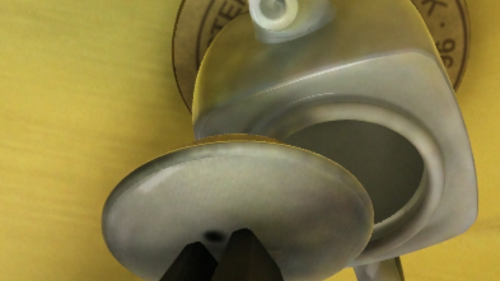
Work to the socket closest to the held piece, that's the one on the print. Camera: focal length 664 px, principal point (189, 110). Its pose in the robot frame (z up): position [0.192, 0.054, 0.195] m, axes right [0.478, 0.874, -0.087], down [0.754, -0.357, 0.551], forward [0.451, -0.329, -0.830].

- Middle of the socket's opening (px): (341, 192)
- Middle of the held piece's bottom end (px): (234, 186)
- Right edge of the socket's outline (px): (431, 188)
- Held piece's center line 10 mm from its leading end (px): (235, 226)
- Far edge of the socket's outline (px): (341, 254)
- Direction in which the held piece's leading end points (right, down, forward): [0.01, -0.73, 0.68]
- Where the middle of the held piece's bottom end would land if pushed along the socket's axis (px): (235, 154)
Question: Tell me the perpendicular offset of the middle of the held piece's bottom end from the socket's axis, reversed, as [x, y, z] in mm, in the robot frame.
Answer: [20.6, 17.7, 0.0]
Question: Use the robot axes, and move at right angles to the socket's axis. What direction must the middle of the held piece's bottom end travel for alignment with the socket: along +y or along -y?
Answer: +y
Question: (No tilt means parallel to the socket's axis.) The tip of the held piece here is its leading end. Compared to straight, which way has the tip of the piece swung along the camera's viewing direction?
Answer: Toward the camera
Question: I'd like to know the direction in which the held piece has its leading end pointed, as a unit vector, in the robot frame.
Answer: [-0.24, 0.05, -0.97]
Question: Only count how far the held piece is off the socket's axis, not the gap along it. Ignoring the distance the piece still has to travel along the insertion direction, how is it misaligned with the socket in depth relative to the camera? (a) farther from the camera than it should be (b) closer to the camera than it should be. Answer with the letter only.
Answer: b
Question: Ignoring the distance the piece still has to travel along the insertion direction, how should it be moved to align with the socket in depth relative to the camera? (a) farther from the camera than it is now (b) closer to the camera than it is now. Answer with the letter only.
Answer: a
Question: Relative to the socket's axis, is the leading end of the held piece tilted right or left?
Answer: Left
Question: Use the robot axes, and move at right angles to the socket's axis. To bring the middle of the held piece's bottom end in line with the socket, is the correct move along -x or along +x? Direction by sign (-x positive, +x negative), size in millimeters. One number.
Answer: -20.6
